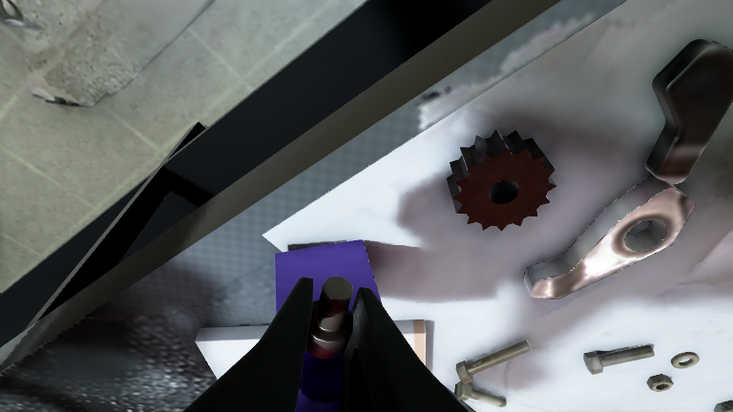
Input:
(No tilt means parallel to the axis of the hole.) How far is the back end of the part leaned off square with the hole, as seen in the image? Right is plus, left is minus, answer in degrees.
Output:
15°

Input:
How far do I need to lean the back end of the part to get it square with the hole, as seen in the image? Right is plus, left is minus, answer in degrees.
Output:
-15°

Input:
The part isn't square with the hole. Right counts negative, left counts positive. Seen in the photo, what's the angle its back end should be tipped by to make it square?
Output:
15°

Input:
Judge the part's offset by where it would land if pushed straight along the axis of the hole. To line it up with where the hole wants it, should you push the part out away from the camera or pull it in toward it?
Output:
Pull in

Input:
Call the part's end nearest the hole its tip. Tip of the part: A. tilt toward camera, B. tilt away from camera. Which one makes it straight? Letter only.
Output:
A
